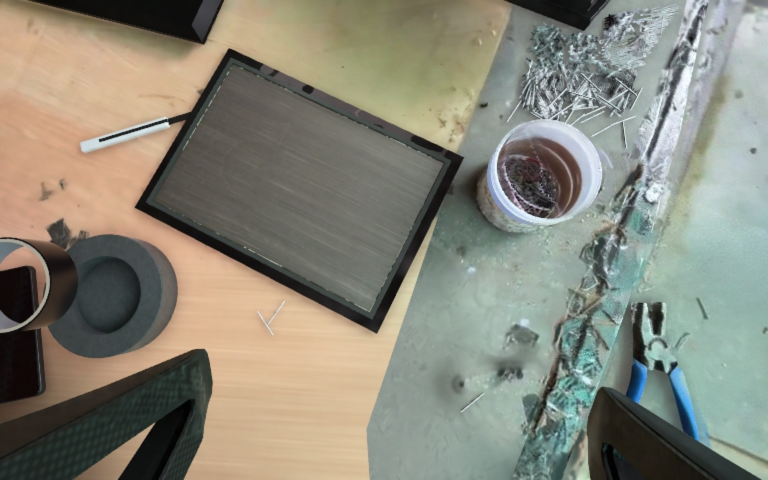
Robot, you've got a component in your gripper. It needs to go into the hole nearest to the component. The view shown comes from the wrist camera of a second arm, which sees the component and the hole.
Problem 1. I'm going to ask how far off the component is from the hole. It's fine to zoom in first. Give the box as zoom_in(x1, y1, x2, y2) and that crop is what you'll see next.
zoom_in(0, 160, 210, 370)
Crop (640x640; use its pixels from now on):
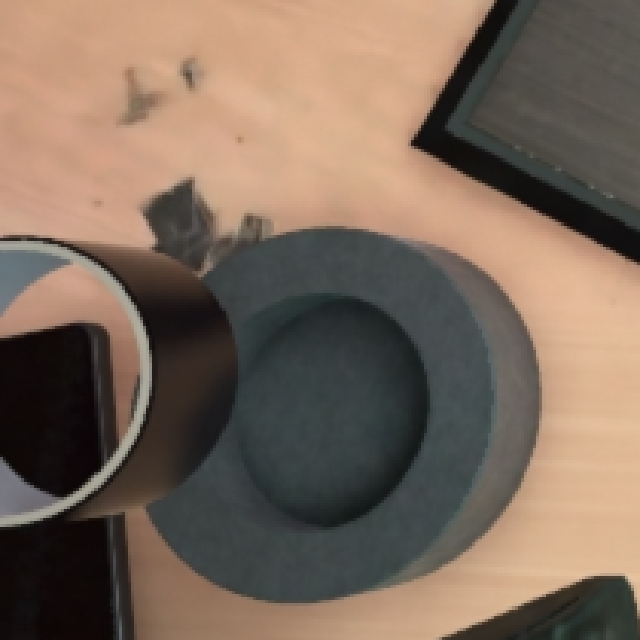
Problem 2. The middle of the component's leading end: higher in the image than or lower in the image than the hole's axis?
higher
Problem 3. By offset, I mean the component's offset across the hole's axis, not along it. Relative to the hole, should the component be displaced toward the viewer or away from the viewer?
Toward the viewer
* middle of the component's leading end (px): [101, 378]
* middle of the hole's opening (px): [311, 411]
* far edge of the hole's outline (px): [195, 410]
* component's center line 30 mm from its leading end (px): [7, 382]
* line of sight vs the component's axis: 42 degrees
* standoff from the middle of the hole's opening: 55.2 mm
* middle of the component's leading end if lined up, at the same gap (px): [176, 413]
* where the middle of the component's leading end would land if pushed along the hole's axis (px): [246, 381]
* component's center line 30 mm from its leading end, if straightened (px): [3, 376]
